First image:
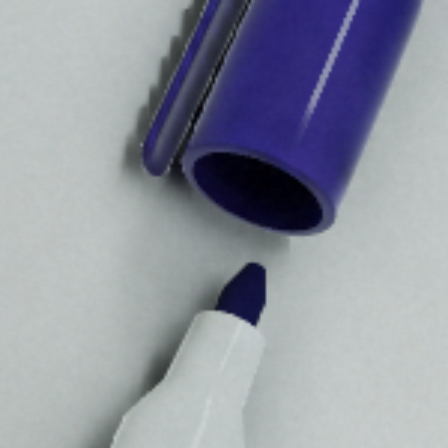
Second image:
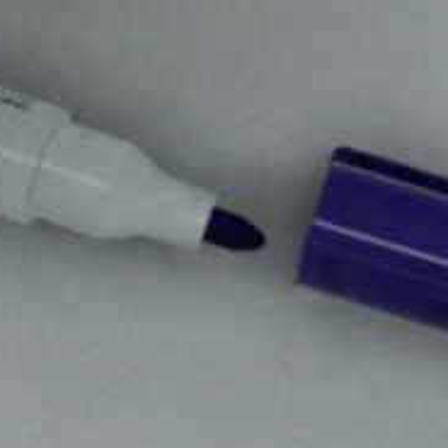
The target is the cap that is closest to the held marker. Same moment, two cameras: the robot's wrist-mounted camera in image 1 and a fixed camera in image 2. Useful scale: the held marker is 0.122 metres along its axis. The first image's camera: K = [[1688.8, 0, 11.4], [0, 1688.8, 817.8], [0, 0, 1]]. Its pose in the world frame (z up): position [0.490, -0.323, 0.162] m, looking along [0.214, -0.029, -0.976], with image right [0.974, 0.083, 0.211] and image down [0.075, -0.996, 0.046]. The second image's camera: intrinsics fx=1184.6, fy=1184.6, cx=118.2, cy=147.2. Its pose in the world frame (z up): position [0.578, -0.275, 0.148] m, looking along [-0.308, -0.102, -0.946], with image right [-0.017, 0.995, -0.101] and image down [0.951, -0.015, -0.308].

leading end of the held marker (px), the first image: (257, 263)
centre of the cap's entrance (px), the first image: (257, 192)
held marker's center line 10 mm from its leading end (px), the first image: (220, 354)
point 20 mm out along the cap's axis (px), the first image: (174, 384)
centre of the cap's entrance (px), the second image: (312, 223)
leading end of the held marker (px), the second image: (265, 243)
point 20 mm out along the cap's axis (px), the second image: (155, 173)
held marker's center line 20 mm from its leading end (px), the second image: (112, 189)
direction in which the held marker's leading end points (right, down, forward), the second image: [0.94, 0.32, -0.12]
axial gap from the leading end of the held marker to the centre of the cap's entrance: 4.7 mm
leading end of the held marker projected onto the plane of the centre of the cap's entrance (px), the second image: (303, 255)
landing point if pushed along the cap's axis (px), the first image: (276, 219)
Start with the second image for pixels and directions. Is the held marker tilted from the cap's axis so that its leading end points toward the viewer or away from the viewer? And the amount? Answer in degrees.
5° away
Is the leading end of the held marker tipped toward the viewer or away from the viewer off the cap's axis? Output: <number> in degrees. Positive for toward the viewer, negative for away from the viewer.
-5
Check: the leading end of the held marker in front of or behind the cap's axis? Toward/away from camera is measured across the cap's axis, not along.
behind
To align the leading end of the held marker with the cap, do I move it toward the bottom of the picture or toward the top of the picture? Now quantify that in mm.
4.1 mm up
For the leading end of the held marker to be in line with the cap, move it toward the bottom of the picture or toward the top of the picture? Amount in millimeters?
4.1 mm up
